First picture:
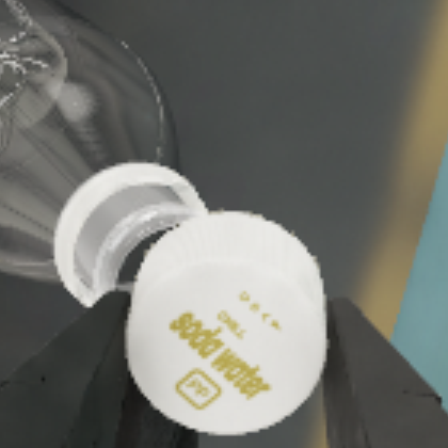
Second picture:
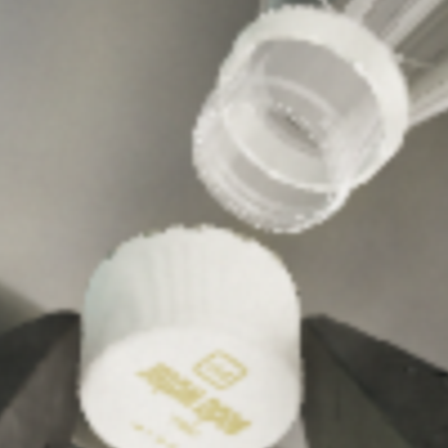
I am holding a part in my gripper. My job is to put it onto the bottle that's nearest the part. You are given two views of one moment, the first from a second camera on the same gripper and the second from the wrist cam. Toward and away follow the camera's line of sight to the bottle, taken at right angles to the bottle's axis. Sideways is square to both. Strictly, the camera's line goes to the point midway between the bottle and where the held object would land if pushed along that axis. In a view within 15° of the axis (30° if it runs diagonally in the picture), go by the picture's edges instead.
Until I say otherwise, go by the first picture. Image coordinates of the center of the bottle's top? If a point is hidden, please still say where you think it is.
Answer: (172, 282)
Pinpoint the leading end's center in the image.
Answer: (229, 298)
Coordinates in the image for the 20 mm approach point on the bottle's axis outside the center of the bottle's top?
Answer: (216, 329)
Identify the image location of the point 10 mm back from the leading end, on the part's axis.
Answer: (227, 326)
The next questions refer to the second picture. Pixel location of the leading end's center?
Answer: (191, 306)
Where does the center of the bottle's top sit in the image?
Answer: (263, 167)
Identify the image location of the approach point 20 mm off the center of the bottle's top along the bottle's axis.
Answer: (206, 245)
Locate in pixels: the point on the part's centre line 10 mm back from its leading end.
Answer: (190, 357)
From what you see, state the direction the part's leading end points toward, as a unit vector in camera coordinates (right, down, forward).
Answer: [0.00, -0.68, 0.73]
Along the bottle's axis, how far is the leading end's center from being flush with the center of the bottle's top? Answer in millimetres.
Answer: 24.8 mm
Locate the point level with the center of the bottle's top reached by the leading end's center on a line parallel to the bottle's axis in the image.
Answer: (261, 206)
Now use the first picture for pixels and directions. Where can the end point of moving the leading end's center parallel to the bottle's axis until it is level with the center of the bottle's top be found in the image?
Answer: (172, 243)
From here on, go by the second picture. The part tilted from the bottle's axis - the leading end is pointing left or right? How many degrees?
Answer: 23° left
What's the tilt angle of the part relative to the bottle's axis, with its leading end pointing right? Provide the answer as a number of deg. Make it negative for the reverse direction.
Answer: -23
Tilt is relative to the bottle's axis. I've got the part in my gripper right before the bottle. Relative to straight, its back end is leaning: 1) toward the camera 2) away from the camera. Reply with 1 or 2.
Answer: 1
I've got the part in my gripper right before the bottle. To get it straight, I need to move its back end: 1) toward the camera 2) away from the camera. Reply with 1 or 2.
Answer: 2
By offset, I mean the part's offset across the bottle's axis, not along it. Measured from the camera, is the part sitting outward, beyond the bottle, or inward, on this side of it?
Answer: Outward
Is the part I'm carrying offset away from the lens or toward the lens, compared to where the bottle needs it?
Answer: It's offset away from the lens.
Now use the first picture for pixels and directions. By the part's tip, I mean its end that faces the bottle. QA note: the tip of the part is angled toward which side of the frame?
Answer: Right
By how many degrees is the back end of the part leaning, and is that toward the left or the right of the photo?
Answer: 20°, toward the left.
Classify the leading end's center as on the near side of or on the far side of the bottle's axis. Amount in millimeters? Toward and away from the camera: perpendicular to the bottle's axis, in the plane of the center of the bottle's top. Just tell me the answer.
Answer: 6.0 mm to the near side
